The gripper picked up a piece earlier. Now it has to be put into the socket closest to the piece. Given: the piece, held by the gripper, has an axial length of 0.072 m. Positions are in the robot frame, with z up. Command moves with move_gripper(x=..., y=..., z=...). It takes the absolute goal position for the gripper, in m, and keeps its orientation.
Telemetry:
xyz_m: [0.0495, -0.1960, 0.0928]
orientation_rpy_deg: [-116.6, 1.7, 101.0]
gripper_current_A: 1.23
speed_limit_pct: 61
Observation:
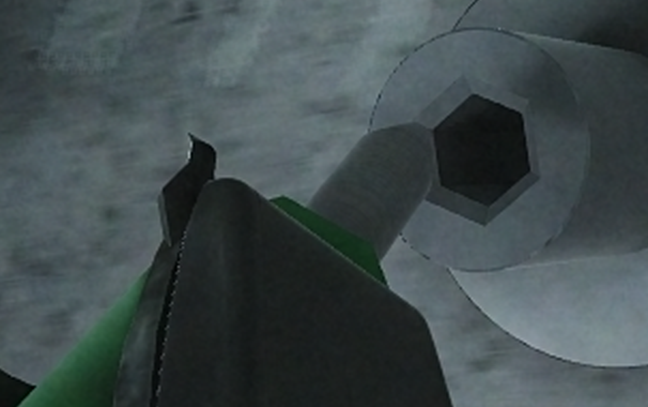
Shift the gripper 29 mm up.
move_gripper(x=0.0495, y=-0.1960, z=0.1218)
